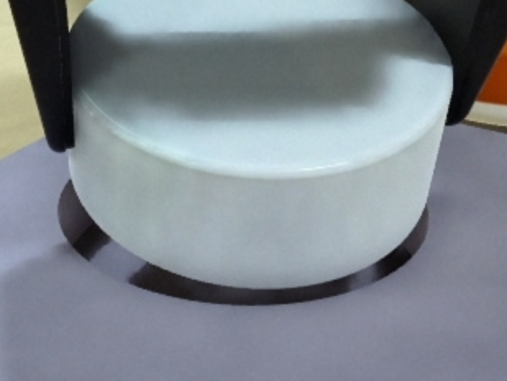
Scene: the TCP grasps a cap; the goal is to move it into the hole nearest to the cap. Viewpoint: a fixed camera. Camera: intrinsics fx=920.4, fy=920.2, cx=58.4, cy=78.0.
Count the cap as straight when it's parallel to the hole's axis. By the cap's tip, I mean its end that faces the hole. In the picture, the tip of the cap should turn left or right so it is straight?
right

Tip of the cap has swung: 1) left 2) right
1

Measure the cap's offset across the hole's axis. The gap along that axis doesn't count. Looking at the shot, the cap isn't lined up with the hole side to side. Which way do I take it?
Left

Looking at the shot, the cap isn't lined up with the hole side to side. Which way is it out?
Right

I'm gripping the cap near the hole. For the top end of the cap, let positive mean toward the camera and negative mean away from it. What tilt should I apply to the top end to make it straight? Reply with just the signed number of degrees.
-15

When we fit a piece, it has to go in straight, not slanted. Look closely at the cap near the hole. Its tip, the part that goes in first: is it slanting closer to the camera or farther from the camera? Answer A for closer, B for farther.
B

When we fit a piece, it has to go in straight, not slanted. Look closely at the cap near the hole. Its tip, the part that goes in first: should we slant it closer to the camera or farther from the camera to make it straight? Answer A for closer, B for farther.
A
